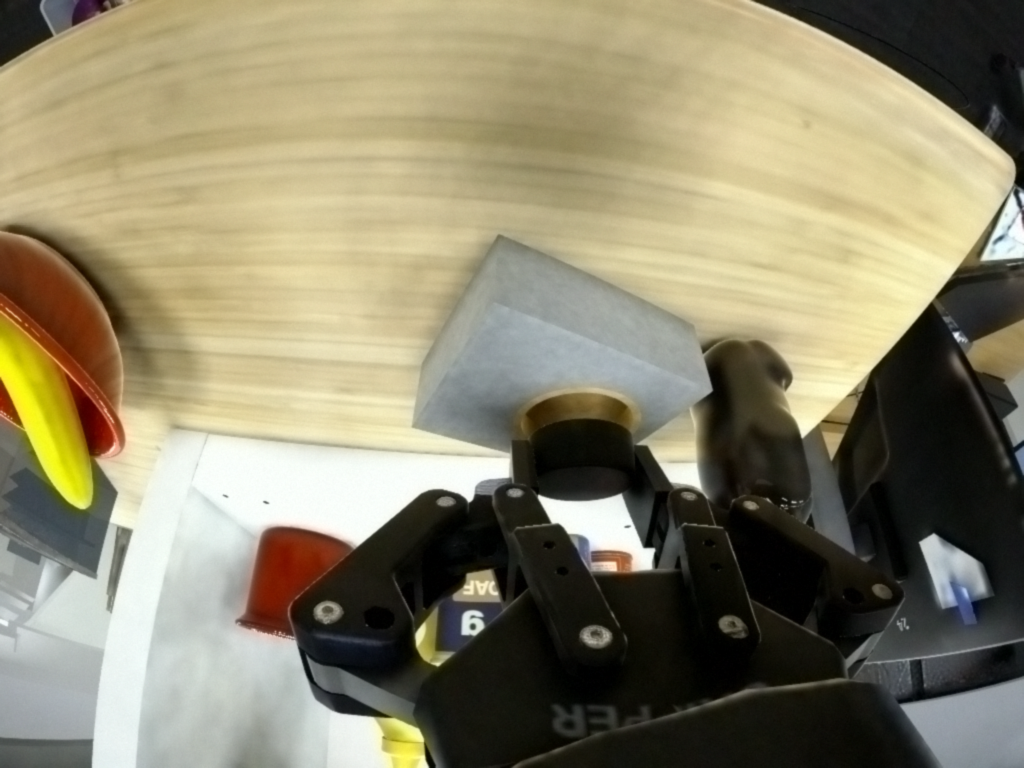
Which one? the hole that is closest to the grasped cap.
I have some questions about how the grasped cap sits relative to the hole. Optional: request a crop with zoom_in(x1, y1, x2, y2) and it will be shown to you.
zoom_in(440, 330, 640, 530)
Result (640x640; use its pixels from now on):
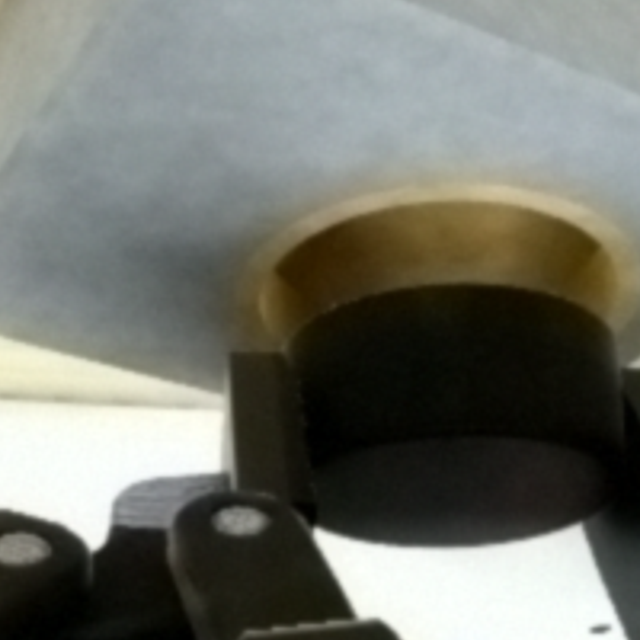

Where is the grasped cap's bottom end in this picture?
(449, 361)

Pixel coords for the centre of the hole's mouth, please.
(440, 303)

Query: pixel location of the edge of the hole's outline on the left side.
(261, 315)

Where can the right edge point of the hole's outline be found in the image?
(618, 289)

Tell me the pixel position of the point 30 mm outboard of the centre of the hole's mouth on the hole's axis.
(453, 531)

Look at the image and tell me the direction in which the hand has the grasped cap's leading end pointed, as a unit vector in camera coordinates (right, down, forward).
[0.03, -0.84, 0.54]

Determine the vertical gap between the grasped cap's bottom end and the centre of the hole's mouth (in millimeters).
11.6 mm

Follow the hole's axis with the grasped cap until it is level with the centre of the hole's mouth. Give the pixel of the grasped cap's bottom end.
(443, 276)

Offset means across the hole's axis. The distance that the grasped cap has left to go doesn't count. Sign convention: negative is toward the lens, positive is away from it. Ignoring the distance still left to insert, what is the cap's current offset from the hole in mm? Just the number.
-6.2

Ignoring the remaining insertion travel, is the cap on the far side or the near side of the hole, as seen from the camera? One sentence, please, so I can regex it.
It is on the near side.

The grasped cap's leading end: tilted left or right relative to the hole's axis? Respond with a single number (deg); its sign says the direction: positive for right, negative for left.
1

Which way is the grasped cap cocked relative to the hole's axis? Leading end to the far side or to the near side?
Near side

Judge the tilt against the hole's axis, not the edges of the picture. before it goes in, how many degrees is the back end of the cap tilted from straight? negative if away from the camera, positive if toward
-3°
